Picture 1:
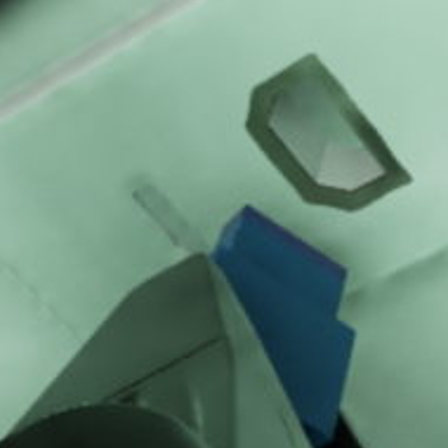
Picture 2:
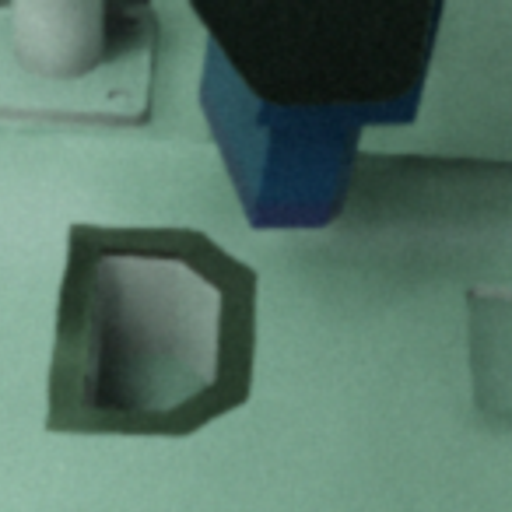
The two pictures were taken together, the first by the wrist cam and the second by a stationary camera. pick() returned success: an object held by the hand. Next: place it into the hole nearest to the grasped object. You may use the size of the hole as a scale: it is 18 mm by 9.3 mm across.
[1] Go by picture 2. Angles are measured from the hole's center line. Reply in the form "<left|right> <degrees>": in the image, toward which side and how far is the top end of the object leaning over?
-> right 6
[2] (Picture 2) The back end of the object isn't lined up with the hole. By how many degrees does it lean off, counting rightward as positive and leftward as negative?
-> +6°
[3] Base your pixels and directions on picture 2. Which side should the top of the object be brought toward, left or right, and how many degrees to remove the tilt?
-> Left, 6°
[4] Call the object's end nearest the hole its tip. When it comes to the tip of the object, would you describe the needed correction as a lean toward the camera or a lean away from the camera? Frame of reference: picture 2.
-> Away
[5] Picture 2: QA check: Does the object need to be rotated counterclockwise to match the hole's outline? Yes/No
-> No
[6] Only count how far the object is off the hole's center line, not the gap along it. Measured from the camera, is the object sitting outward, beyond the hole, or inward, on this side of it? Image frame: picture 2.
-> Outward
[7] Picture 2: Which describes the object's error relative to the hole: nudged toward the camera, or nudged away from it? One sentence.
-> It's nudged away from the camera.
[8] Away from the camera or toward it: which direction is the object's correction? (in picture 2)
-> Toward the camera.
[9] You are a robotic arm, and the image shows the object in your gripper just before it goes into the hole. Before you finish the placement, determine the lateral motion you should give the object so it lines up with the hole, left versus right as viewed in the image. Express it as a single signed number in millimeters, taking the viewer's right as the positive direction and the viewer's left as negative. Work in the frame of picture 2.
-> -8.4 mm
